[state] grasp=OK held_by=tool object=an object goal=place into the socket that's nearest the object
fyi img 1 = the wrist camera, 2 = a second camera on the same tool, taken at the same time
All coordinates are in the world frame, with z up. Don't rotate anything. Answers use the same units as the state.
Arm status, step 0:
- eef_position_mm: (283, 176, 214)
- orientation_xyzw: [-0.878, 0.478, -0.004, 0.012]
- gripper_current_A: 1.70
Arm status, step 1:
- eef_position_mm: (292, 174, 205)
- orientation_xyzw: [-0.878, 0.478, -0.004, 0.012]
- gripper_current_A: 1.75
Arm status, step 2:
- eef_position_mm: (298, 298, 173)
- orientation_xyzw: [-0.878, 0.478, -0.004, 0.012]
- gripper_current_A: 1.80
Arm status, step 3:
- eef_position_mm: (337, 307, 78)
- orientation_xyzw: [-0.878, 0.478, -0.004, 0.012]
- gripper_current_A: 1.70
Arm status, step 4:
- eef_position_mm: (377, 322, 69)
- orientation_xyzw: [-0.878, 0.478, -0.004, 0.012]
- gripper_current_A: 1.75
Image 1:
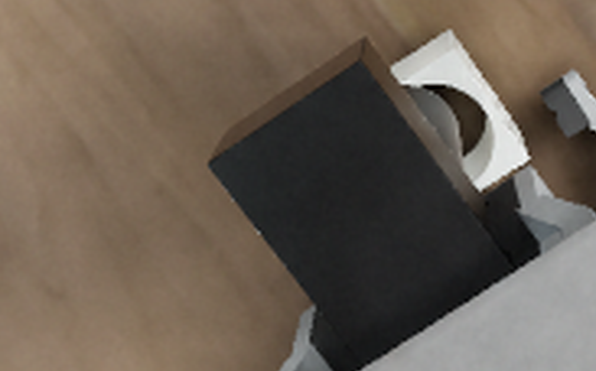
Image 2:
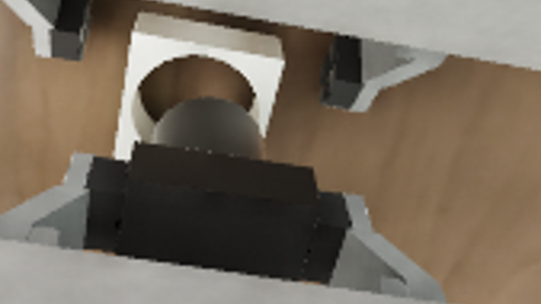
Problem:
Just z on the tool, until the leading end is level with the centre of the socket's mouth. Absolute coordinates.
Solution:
(377, 322, 66)
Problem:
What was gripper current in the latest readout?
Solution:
1.75 A
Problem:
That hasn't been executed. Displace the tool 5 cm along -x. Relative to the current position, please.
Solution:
(-50, 0, 0)
